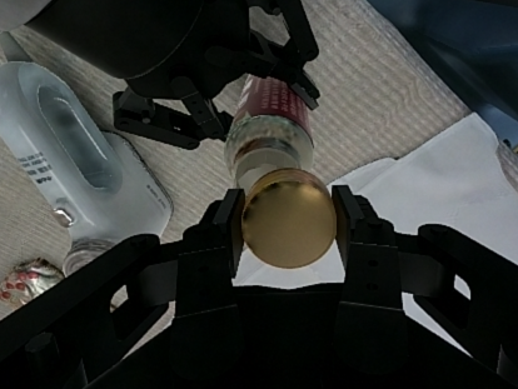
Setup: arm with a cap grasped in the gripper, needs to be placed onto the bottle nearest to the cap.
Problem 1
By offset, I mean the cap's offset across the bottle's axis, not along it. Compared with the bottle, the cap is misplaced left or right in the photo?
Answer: Right
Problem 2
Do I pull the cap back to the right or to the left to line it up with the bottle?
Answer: left
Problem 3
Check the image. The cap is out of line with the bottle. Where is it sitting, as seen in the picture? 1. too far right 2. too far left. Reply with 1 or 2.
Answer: 1
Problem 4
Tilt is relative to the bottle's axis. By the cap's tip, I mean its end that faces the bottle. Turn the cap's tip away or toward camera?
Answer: toward
